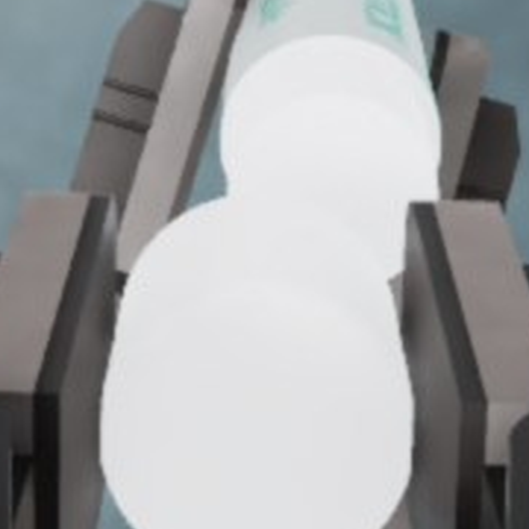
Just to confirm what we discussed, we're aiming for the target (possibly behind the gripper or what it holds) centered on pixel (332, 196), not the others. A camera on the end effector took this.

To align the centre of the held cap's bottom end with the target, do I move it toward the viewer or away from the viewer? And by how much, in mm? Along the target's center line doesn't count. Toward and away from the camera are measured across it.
Toward, 3.6 mm

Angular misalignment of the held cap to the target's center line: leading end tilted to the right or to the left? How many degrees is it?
Left, 1°

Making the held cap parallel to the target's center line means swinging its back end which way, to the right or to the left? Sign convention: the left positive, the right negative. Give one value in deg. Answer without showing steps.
1

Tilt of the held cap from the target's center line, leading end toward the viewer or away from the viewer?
Away

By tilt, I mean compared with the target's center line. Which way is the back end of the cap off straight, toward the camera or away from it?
Toward the camera, by 4°.
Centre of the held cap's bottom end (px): [257, 327]
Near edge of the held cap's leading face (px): [256, 192]
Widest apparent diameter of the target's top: 212 px
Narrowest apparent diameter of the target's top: 199 px
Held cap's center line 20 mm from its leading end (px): [257, 417]
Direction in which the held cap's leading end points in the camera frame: [0.01, -0.13, 0.99]

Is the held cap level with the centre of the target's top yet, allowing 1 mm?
No
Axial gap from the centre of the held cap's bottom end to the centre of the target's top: 22.7 mm
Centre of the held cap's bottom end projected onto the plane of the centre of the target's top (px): [262, 231]
